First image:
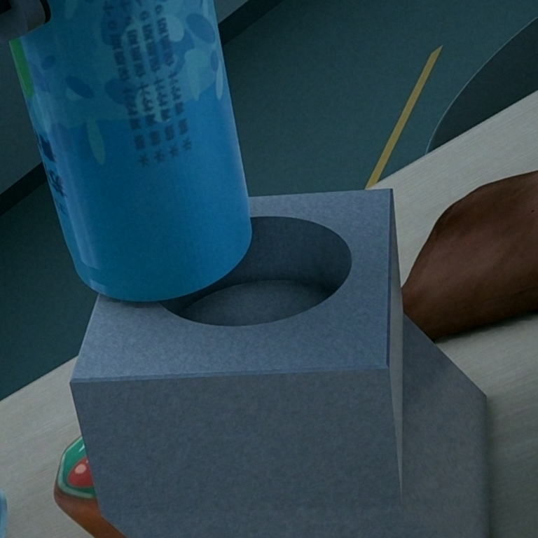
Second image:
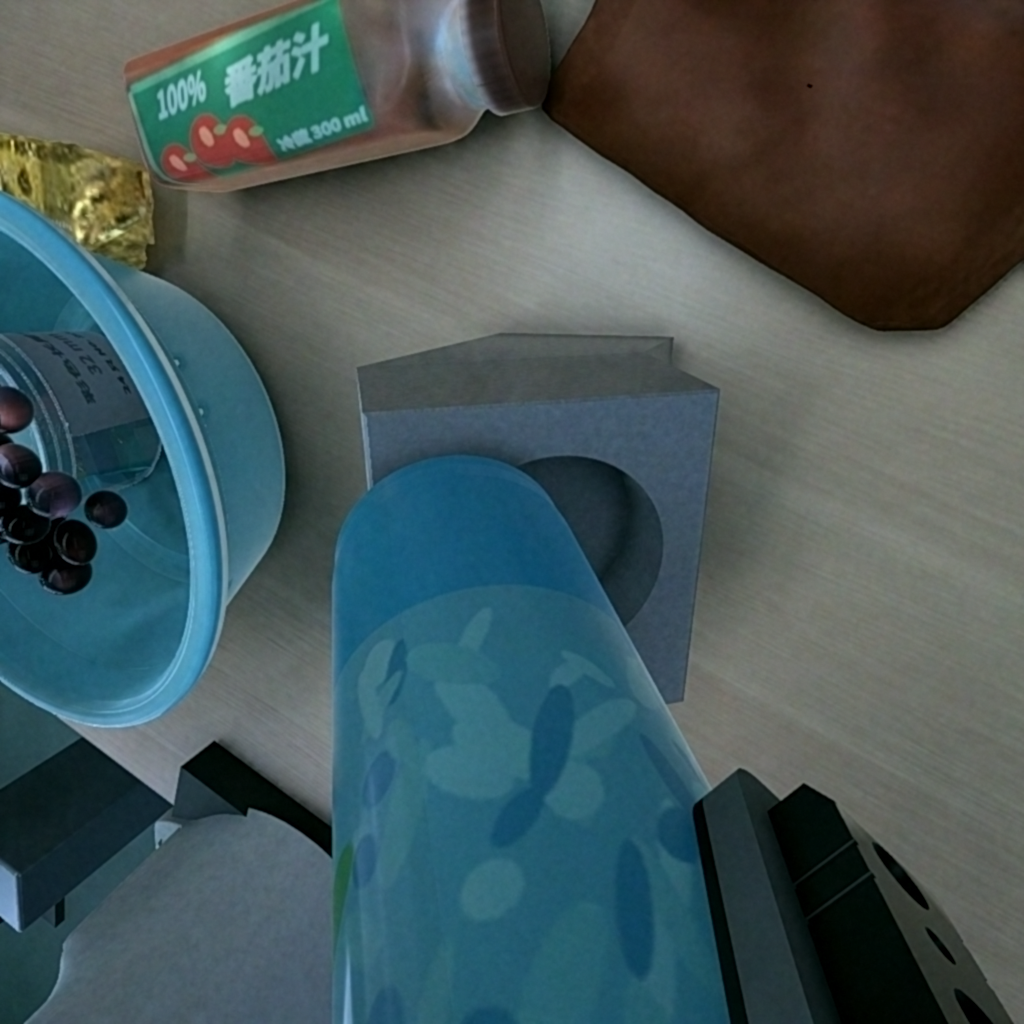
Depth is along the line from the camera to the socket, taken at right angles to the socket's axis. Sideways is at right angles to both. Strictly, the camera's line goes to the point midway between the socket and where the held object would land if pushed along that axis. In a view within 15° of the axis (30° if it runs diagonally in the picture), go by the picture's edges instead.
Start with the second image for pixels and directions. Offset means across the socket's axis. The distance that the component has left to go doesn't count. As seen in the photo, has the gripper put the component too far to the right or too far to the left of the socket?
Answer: It has put it too far to the left.
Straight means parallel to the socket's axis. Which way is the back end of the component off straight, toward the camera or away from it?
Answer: Away from the camera, by 6°.
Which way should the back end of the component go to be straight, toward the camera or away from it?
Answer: Toward the camera, by 6°.
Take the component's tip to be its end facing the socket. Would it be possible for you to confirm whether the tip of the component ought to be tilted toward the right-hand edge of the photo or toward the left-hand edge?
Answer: It ought to be tilted toward the left-hand edge.
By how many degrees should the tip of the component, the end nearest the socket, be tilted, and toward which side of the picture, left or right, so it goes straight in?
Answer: 3° to the left
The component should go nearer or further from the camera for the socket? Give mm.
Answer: Further, 16.6 mm.
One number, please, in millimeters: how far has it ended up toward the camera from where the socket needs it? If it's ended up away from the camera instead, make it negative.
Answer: +16.6 mm
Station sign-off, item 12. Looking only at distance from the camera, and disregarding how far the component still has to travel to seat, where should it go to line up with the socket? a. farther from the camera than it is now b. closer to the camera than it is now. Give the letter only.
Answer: a
